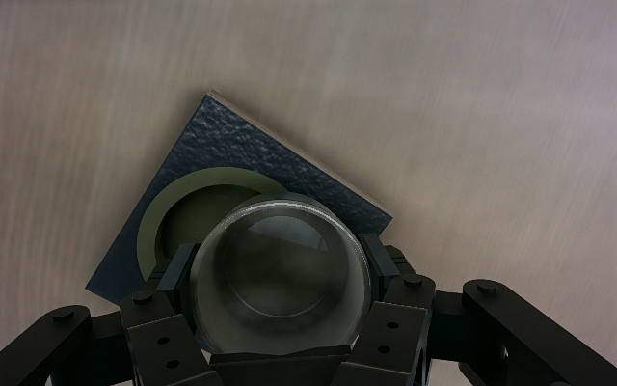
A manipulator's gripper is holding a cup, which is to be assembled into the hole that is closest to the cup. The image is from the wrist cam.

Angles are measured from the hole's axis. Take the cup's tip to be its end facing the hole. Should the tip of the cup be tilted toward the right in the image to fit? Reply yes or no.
no
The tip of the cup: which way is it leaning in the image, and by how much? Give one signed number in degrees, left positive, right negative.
-2°
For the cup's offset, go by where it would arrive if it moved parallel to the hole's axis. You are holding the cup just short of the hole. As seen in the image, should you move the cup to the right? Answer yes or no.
No
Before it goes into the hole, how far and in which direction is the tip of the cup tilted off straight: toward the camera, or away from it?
12° away from the camera
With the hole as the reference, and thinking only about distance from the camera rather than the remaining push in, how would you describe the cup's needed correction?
Further from the camera
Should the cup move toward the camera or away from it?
away
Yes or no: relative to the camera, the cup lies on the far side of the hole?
No
